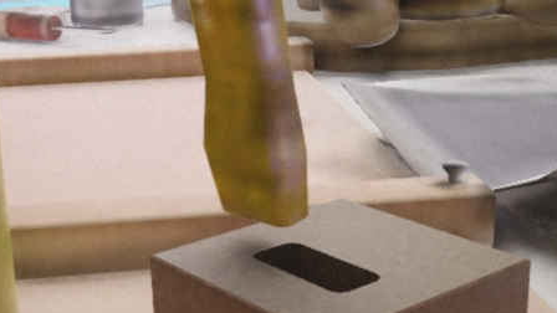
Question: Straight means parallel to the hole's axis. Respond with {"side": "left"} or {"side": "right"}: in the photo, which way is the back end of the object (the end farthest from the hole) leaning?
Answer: {"side": "left"}
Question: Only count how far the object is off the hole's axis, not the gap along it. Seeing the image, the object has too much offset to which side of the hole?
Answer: The left
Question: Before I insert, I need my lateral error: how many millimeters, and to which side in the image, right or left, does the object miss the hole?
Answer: 11.3 mm, left
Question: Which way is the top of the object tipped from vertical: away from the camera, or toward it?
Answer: toward
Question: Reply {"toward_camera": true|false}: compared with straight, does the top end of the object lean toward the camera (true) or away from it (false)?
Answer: {"toward_camera": true}
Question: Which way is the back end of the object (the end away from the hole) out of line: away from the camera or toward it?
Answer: Toward it
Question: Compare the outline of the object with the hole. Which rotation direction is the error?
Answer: Counterclockwise
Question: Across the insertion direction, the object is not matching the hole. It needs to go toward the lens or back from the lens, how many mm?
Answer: Toward the lens, 13.0 mm.
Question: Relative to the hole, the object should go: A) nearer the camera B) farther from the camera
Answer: A
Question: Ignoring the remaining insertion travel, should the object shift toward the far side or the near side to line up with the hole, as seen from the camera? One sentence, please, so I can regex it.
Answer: It should shift toward the near side.
